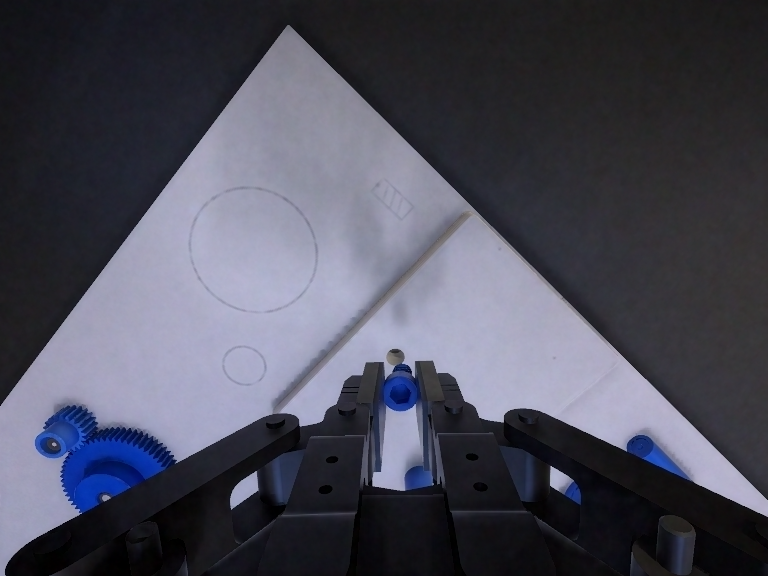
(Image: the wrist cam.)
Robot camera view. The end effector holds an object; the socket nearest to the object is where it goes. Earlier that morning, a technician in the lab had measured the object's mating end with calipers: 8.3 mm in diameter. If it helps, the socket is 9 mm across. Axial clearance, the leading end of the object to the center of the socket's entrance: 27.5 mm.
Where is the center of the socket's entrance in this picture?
(395, 357)

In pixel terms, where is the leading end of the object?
(402, 372)

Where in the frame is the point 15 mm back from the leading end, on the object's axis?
(401, 383)

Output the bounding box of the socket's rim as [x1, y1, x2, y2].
[386, 348, 404, 365]

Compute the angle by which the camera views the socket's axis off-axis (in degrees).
26

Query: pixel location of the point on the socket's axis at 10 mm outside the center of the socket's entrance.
(395, 366)

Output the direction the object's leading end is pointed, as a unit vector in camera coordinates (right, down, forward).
[0.07, -0.07, 0.99]

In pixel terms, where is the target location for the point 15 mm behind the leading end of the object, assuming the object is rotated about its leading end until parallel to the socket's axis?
(403, 391)

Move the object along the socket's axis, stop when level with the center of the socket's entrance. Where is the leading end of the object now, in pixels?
(399, 345)

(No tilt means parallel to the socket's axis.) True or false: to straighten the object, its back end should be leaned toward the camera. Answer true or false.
false

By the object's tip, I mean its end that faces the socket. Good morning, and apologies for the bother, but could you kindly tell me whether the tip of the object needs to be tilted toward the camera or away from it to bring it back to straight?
Toward

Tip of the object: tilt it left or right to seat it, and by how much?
Left by 3°

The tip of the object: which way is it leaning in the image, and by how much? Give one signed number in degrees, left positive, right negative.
-3°

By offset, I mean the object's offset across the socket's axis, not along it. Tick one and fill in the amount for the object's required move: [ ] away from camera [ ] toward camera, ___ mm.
Away from camera, 5.9 mm

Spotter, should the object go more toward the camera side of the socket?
No

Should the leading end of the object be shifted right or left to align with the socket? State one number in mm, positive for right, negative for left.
-2.6

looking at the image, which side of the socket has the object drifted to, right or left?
right
